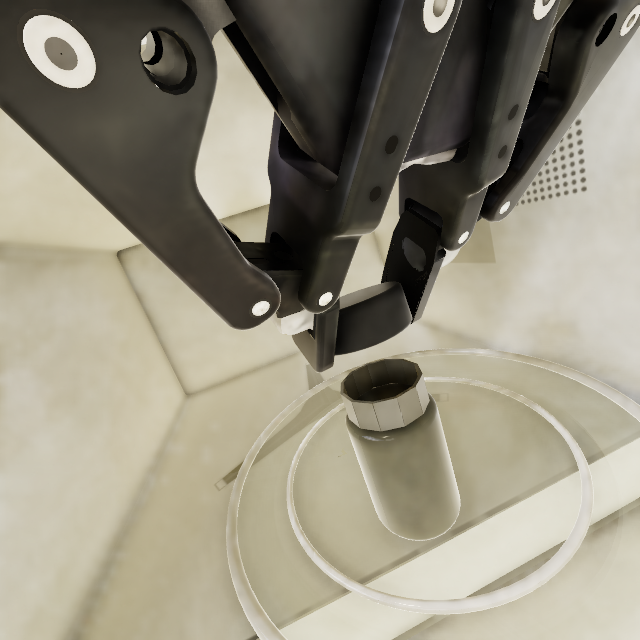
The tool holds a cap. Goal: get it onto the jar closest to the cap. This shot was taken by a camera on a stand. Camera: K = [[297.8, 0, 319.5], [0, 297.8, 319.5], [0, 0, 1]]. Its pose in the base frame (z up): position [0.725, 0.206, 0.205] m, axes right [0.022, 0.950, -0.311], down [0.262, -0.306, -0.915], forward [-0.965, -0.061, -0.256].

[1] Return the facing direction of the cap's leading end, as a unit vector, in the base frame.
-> [0.10, 0.05, -0.99]

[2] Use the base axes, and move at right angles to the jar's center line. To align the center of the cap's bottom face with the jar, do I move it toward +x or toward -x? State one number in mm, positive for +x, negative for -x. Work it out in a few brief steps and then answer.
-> Move to the right ≈ 1.1 mm, along [0.07, 1.00, 0.00]
Move further from the camera ≈ -1.1 mm, along [-1.00, 0.07, 0.00]
x: 1.1 × 0.07 + -1.1 × -1.0 = 1.2 mm
Answer: 1.2

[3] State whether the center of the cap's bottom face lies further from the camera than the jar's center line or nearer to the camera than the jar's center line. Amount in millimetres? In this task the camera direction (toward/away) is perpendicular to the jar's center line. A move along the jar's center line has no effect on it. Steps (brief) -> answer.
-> Leading end at (363, 335), jar at (379, 378)
Gap along the axis ≈ 21.3 mm
Pushed straight on, it lands at (376, 378)
Its miss has a component of 1.2 px further from the camera
Scale that way ≈ 1.1 px/mm
Offset = 1.2 / 1.1 = 1.1 mm
Answer: 1.1 mm further

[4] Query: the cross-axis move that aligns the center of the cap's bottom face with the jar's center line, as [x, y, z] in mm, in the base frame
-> [1.2, 1.0, 0.0]

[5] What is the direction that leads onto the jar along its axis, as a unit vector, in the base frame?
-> [0.00, 0.00, -1.00]

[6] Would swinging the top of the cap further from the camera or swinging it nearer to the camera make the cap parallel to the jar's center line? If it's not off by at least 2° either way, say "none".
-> Nearer

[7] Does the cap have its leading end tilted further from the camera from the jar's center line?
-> No

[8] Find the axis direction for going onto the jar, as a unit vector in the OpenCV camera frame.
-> [0.31, 0.92, 0.26]

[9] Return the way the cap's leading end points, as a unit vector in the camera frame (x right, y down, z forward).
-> [0.36, 0.92, 0.15]

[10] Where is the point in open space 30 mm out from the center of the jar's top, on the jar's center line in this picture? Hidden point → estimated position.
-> (360, 316)

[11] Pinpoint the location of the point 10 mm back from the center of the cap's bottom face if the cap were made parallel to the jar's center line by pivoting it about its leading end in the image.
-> (357, 313)

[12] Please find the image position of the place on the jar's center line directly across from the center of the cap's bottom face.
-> (366, 335)
